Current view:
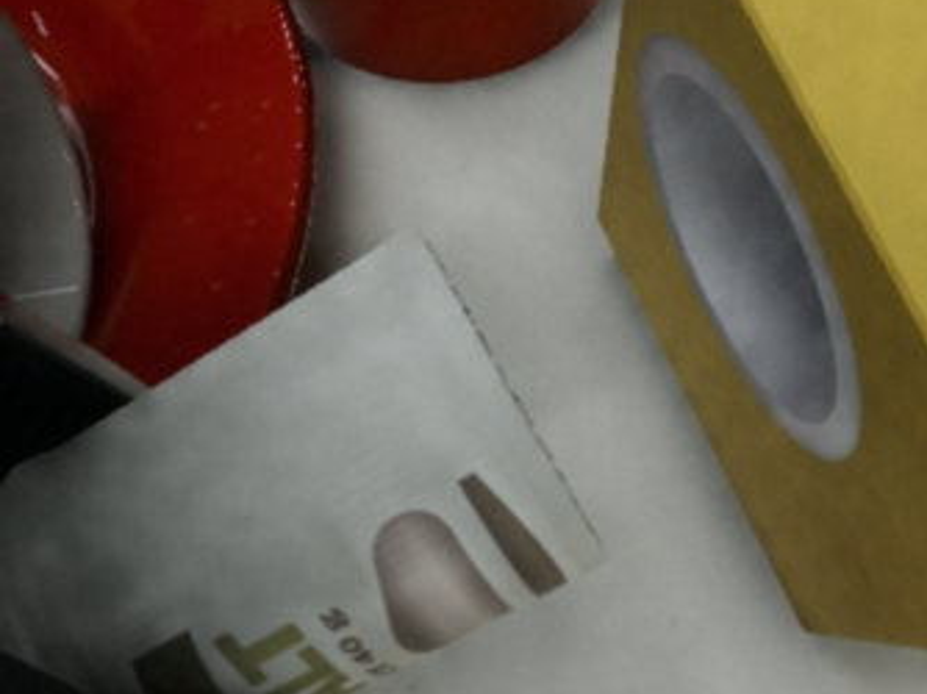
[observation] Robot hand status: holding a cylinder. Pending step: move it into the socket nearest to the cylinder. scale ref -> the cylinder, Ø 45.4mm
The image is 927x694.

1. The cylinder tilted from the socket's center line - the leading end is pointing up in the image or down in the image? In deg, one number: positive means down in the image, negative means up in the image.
-5

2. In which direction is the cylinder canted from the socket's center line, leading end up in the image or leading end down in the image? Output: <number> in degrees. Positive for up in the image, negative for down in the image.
5

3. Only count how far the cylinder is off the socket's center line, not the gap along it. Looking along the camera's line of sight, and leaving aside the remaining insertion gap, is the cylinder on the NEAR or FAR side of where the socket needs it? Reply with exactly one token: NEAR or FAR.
FAR

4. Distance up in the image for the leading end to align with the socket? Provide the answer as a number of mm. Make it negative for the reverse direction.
4

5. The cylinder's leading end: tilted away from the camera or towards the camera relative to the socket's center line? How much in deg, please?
3 degrees towards

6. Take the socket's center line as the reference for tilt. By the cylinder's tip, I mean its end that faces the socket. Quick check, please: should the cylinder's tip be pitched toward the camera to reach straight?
No
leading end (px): (514, 392)
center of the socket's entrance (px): (736, 254)
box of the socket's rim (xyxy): [652, 73, 836, 424]
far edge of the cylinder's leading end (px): (514, 389)
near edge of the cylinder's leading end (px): (515, 397)
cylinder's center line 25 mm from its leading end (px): (321, 502)
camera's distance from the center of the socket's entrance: 13.4 cm
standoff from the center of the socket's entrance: 31 mm
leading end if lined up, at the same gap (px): (500, 360)
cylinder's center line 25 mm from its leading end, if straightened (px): (310, 486)
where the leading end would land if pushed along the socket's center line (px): (746, 286)
